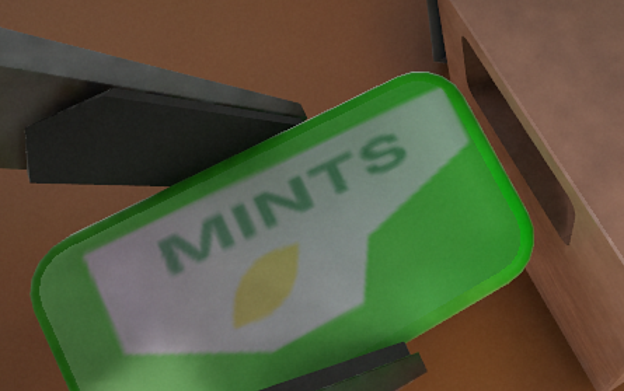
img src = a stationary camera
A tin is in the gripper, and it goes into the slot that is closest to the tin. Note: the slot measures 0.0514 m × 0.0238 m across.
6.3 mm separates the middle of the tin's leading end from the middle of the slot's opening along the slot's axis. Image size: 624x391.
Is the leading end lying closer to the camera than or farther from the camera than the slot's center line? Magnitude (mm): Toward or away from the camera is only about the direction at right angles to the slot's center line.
2.1 mm closer
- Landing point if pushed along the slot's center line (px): (520, 147)
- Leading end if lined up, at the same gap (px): (489, 151)
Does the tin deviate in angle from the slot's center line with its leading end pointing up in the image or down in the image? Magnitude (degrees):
2.4 deg up
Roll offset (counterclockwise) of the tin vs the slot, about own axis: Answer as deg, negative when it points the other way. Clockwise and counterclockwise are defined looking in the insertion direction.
-18.2
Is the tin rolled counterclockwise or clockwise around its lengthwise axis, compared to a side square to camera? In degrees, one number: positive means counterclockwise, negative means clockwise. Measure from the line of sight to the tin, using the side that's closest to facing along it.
7.1
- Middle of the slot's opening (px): (514, 139)
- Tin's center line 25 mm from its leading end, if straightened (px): (390, 210)
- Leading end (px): (495, 159)
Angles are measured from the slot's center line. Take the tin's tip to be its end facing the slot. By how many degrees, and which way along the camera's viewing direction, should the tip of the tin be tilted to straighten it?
6.8° away from the camera
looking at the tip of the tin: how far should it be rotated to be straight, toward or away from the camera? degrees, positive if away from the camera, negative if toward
+6.8°
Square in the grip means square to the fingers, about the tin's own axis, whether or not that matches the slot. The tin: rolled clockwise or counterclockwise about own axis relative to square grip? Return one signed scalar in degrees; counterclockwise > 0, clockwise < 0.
-11.6
